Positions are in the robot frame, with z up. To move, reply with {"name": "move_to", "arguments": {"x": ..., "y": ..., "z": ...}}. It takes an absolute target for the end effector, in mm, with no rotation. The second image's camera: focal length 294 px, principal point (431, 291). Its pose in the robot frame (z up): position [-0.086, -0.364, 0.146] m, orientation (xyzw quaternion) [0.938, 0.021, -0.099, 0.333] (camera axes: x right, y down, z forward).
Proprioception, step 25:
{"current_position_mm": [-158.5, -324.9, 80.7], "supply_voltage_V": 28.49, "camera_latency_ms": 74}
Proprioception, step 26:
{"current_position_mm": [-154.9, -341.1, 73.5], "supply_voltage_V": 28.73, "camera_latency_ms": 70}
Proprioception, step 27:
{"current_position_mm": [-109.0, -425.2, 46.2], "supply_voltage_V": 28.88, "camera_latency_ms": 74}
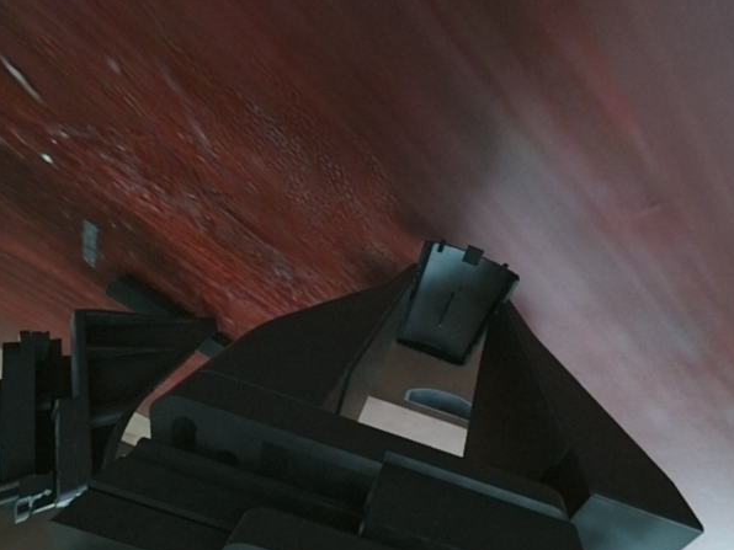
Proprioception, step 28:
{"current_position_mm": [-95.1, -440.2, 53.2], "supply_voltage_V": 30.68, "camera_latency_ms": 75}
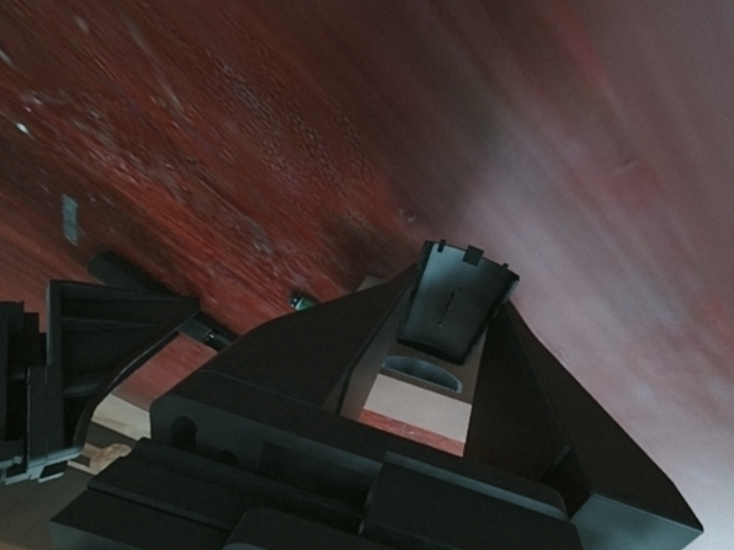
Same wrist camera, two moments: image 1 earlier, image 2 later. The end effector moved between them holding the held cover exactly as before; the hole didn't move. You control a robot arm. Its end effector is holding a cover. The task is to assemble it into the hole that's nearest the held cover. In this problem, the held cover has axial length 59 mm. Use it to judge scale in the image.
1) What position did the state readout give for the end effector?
[-95.1, -440.2, 53.2]
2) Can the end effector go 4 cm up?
{"name": "move_to", "arguments": {"x": -95.1, "y": -440.2, "z": 93.2}}
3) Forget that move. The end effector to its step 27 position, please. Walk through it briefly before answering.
Now at [-95.1, -440.2, 53.2]
Move by [-13.9, 15.0, -7.0]
x: -95.1 - 13.9 = -109.0
y: -440.2 + 15.0 = -425.2
z: 53.2 - 7.0 = 46.2
So: {"name": "move_to", "arguments": {"x": -109.0, "y": -425.2, "z": 46.2}}
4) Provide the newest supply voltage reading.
30.68 V
